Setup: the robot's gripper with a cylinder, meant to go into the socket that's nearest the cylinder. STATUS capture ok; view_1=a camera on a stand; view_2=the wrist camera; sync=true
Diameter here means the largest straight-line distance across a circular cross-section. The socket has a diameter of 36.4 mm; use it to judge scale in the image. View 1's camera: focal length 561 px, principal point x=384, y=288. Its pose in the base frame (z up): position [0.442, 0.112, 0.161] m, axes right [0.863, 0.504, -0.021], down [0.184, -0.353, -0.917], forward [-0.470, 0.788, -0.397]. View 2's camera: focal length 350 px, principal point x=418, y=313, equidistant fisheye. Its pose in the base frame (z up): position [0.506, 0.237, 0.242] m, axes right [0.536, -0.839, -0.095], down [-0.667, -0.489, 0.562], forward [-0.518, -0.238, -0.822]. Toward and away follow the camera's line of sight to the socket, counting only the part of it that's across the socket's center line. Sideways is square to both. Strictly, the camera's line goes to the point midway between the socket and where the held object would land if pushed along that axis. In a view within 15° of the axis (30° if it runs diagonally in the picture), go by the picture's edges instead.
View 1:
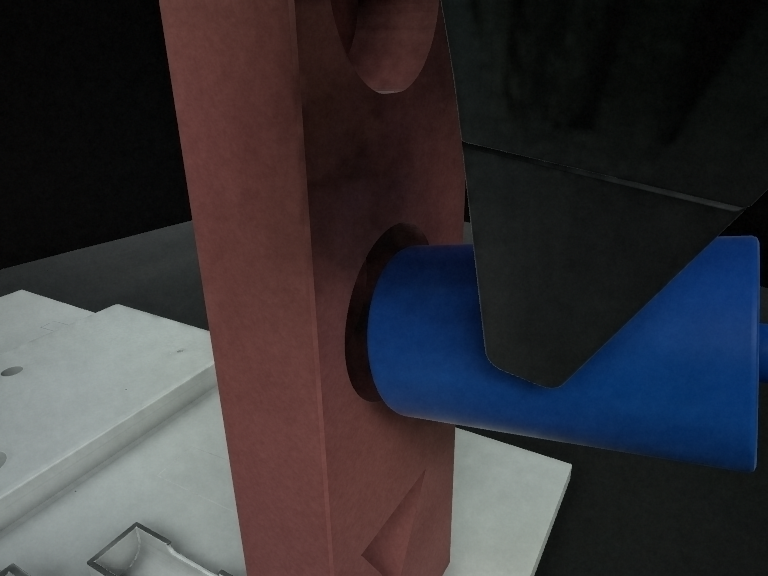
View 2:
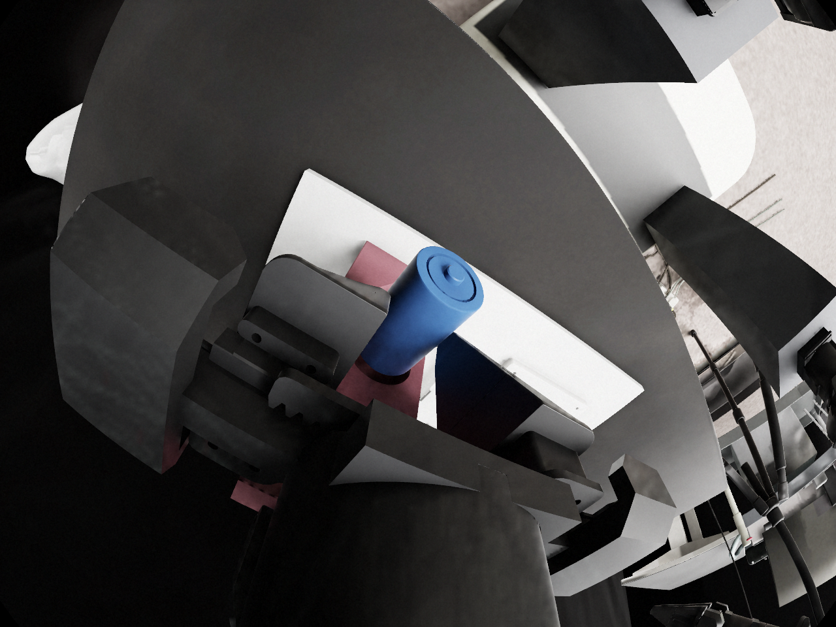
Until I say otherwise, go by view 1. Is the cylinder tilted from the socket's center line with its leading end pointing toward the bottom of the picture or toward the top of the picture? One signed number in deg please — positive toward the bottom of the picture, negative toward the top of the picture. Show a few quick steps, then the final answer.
Leading end at x=412, y=330
50 mm back along its center line: x=697, y=348
If it were straight, that would be at x=692, y=399
The difference has a component of 49.5 px toward the top of the picture
At about 6.46 px/mm, that's 49.5 / 6.46 = 7.7 mm
Its rear end leans asin(7.7 / 50) = 9° that way, so its leading end points toward the bottom of the picture
So: 9
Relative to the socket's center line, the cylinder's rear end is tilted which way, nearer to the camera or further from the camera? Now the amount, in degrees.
6° nearer
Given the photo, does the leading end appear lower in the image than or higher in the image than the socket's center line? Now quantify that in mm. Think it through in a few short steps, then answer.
Leading end at x=412, y=330, socket at x=394, y=313
Gap along the axis ≈ 4.1 mm
Pushed straight in, it lands at x=394, y=325
Its miss has a component of 12.5 px toward the bottom of the picture
Scale that way ≈ 4.94 px/mm
Offset = 12.5 / 4.94 = 2.5 mm
So: 2.5 mm lower
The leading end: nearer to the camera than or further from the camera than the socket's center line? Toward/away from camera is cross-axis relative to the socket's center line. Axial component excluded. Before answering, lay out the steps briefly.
View 1: leading end at x=412, y=330, socket at x=394, y=313
View 2: leading end at x=385, y=346, socket at x=380, y=354
Let g be the gap along the axis, d the offset away from view 1's camera, and s the offset downward in view 1
s ≈ 2.5 mm
In view 1 it looks 4.1 mm out along the axis: 0.9 g + 0.44 d - 0.01 s = 4.1
In view 2 it looks -0.5 mm across the axis (right is positive): -0.97 d + 0.25 s = -0.5
Solving: g = 4.0 mm, d = 1.2 mm
So: further
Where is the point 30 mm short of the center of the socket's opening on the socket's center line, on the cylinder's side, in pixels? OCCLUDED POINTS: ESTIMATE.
x=542, y=347
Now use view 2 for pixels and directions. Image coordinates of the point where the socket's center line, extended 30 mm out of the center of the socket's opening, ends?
x=411, y=315
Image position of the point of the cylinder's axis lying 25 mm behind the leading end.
x=410, y=320
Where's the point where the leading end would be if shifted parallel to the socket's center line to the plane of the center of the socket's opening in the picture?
x=381, y=351
